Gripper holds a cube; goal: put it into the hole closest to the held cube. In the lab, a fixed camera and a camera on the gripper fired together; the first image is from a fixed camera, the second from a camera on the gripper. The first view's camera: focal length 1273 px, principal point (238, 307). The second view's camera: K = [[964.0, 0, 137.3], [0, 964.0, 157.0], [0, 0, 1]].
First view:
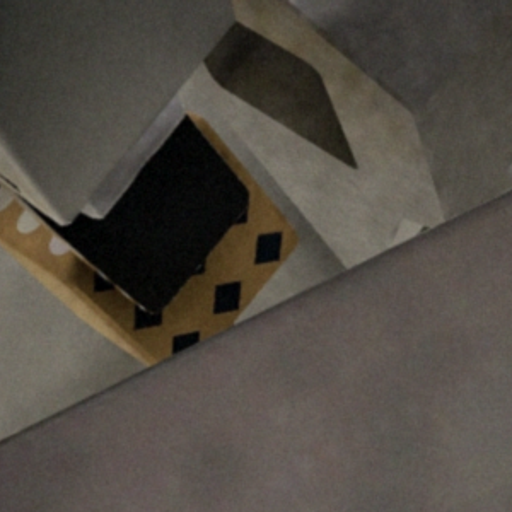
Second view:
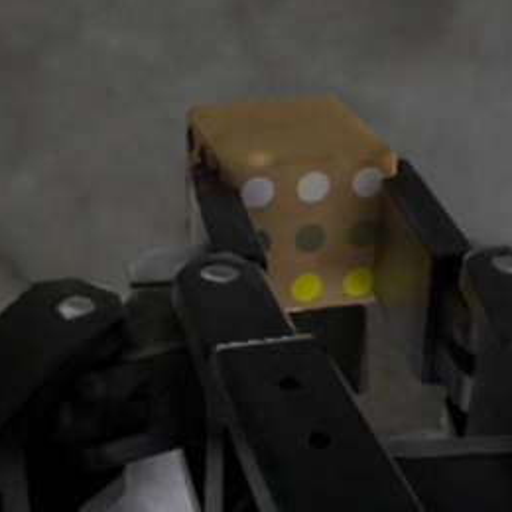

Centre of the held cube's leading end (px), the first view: (200, 153)
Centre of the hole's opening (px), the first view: (261, 76)
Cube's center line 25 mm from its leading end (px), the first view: (90, 282)
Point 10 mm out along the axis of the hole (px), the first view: (219, 126)
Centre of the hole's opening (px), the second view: (284, 338)
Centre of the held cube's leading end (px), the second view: (277, 271)
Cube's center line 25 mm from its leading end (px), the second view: (284, 147)
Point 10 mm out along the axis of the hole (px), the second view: (286, 293)
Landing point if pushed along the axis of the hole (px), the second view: (274, 343)
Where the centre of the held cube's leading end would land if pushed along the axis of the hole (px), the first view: (265, 73)
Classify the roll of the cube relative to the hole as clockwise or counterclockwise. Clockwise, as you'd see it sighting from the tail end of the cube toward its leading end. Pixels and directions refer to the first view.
Counterclockwise
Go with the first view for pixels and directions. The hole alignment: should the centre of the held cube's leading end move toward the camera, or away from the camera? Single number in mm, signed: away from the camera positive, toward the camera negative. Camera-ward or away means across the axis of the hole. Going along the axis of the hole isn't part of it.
2.9
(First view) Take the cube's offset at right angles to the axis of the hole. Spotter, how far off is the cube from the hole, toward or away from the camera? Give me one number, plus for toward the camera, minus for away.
+2.9 mm
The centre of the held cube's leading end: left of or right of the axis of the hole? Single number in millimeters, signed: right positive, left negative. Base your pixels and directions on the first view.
0.3
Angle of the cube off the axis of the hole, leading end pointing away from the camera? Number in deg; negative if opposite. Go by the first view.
1
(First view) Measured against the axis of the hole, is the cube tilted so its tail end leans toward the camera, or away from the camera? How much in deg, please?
Toward, 1 deg
